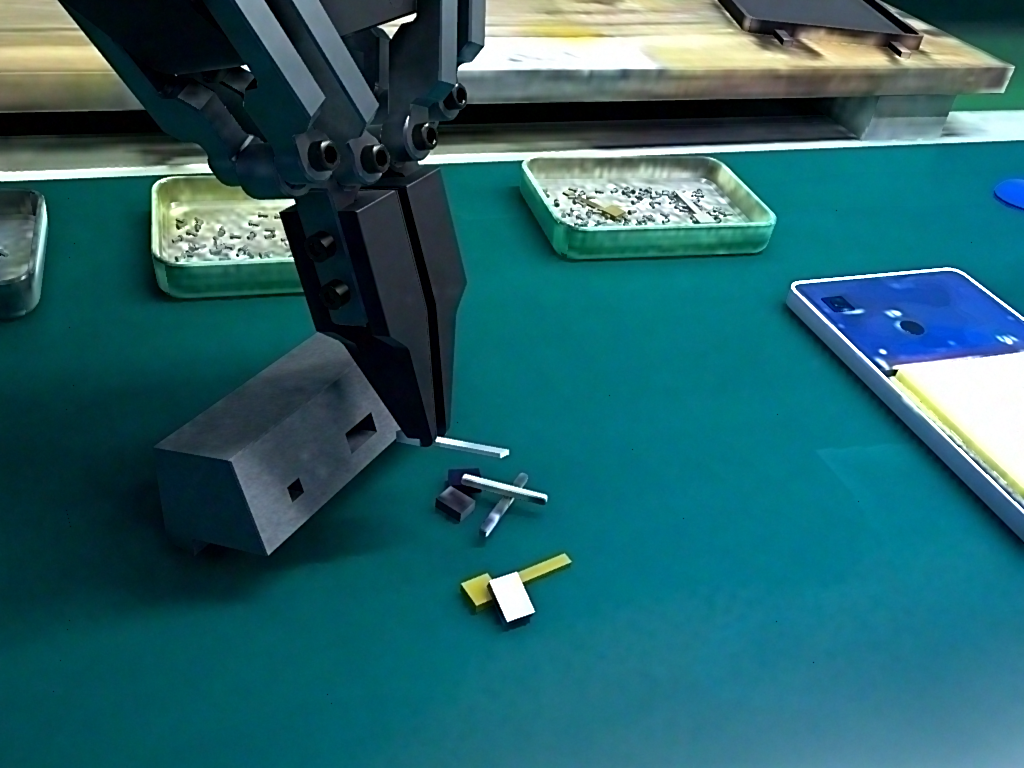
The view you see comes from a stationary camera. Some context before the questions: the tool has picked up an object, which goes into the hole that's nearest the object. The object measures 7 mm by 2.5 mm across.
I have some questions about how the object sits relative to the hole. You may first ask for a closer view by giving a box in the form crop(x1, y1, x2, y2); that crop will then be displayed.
crop(280, 310, 520, 550)
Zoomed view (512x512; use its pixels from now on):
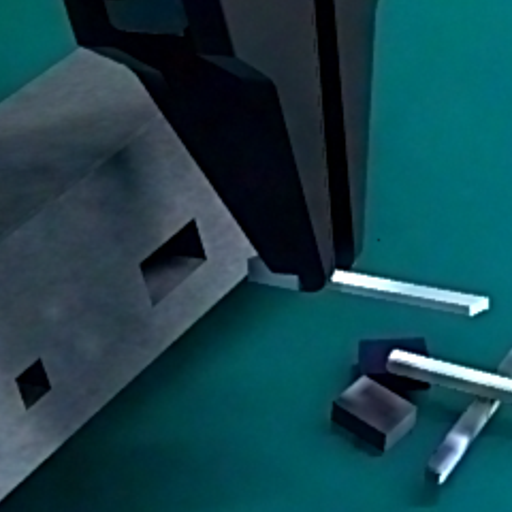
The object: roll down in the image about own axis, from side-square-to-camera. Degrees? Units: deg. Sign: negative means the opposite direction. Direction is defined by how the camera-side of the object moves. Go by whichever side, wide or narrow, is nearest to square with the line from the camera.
22
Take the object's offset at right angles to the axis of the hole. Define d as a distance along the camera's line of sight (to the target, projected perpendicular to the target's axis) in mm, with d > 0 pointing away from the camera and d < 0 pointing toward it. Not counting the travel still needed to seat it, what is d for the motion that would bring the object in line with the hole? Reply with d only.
-1.4
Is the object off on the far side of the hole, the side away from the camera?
Yes
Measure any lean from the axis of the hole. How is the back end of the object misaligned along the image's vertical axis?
Tilted down
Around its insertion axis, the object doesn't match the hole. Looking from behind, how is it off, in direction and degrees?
Clockwise by 16°
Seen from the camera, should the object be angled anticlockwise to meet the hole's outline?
Yes
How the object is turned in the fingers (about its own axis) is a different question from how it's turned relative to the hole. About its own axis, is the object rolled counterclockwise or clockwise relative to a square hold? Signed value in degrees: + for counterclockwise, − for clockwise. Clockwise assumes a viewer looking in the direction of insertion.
-16
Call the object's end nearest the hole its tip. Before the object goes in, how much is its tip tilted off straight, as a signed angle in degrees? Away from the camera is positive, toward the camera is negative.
+3°
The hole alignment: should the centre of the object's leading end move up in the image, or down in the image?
down
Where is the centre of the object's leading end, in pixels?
(269, 261)
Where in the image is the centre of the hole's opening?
(173, 261)
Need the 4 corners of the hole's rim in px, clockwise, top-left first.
(138, 264), (194, 217), (207, 259), (152, 307)
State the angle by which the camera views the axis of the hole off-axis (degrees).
50°
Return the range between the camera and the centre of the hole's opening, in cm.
22.3 cm
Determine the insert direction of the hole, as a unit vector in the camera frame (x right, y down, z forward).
[-0.86, -0.08, 0.51]
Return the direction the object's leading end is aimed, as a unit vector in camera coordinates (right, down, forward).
[-0.82, -0.11, 0.56]
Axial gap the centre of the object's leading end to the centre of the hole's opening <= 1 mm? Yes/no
no
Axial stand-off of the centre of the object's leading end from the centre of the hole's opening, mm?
12.0 mm
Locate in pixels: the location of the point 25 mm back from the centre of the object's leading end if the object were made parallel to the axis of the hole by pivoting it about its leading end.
(463, 287)
